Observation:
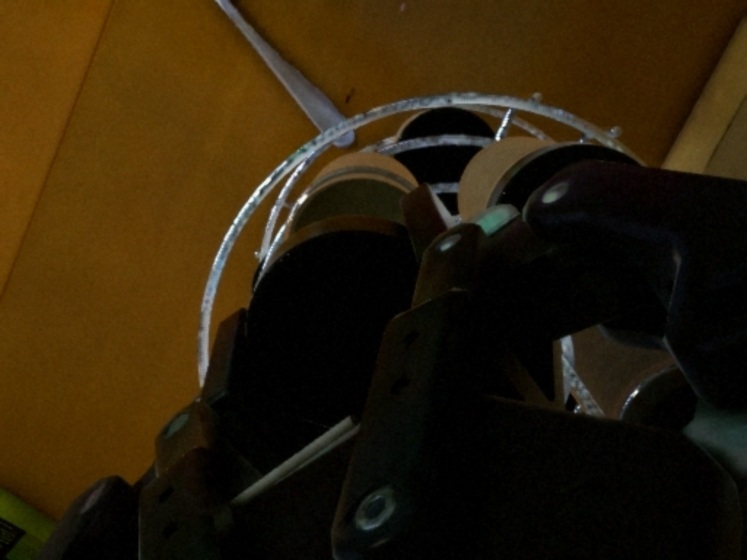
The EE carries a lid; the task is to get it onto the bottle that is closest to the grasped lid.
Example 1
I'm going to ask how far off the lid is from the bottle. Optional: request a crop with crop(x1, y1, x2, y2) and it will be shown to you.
crop(190, 120, 530, 460)
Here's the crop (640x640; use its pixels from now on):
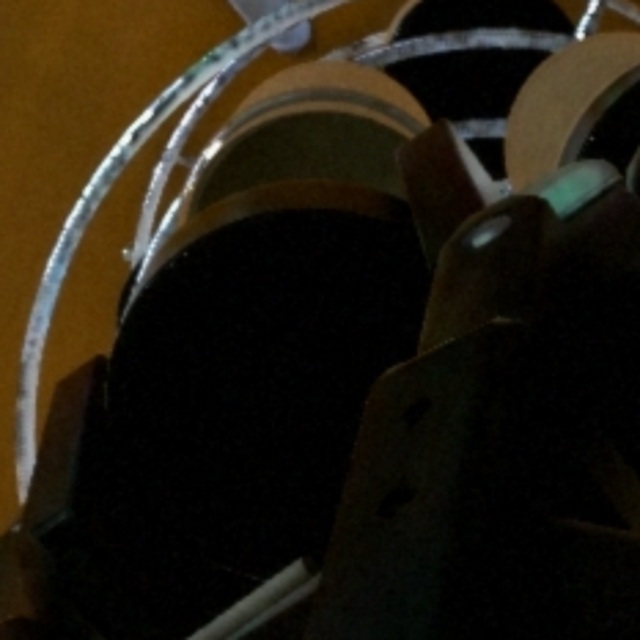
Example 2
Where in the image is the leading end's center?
(314, 366)
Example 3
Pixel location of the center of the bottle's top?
(323, 243)
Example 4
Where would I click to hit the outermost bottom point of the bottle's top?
(323, 370)
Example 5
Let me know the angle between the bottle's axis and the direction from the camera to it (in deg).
10°
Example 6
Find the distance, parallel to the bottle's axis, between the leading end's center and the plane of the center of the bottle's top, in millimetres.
Hard to tell when looking along the axis: roughly 29 to 50 mm. A look from the side would help.
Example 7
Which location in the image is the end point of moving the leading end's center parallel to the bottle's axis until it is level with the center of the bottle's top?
(321, 296)
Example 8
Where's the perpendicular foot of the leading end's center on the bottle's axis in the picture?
(316, 300)
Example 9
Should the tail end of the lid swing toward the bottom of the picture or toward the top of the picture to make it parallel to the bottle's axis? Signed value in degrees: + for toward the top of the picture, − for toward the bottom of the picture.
8
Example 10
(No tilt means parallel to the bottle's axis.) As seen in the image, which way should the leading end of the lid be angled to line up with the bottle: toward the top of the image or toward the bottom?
bottom
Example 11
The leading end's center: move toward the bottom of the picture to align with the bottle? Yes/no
no
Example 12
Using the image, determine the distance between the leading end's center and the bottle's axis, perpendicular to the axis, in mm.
8 mm
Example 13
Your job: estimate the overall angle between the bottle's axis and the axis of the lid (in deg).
8°
